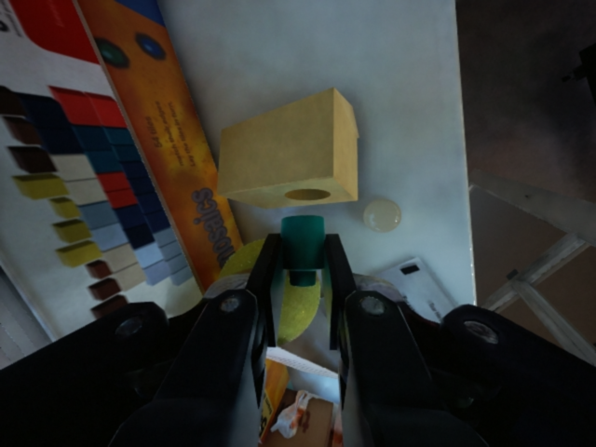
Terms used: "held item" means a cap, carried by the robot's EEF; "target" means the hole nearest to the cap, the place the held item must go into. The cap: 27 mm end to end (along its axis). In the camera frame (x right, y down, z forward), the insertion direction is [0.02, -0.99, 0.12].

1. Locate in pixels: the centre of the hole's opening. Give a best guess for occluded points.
[307, 195]
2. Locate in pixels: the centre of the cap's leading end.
[302, 217]
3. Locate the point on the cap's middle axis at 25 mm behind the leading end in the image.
[302, 279]
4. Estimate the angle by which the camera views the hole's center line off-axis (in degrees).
75°
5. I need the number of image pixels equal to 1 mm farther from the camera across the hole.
0.6
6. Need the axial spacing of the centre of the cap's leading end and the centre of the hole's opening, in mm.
10.3 mm
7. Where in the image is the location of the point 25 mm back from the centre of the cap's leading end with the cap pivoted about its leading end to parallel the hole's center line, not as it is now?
[301, 279]
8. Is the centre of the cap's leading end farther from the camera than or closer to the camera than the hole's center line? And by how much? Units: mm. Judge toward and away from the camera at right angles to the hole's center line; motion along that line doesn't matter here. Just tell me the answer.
Closer, 1.8 mm
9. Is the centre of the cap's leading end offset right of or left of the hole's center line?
Left
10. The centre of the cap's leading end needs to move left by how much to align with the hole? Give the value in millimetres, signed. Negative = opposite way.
-1.8
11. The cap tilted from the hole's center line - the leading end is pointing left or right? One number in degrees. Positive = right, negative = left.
-1
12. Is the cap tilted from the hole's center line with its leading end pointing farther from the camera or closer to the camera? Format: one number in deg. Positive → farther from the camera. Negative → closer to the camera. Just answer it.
0
